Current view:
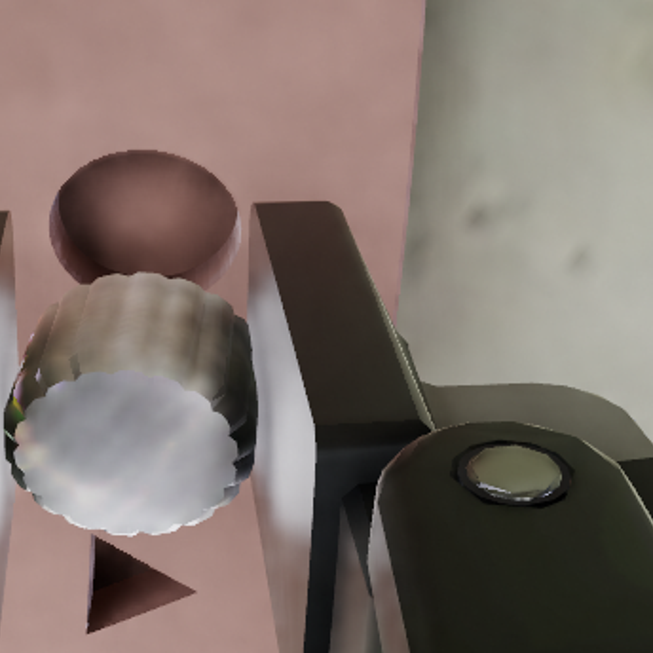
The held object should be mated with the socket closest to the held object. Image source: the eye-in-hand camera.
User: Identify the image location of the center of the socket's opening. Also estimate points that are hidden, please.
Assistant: (144, 229)

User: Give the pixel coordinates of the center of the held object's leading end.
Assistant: (143, 364)

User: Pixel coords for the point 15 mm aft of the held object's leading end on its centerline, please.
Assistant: (130, 450)

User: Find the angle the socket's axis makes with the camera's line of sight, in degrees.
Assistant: 17 deg

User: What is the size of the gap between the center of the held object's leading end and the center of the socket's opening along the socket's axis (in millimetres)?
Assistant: 32.4 mm

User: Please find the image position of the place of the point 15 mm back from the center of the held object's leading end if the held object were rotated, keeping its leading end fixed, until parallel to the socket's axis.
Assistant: (135, 450)

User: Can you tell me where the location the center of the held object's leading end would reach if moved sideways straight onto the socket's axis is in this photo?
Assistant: (129, 347)

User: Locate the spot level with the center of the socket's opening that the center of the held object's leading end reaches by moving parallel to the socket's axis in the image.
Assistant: (155, 242)

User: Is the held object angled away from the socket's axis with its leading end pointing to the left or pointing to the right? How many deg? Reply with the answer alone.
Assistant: right, 1 deg

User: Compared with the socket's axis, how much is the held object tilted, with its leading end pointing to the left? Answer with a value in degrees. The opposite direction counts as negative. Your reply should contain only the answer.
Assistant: -1

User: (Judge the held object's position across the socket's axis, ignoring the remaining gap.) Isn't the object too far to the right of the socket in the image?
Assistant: Yes

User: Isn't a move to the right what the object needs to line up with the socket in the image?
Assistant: No

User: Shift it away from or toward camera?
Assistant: Toward

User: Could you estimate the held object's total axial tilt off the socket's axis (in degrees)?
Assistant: 1 deg
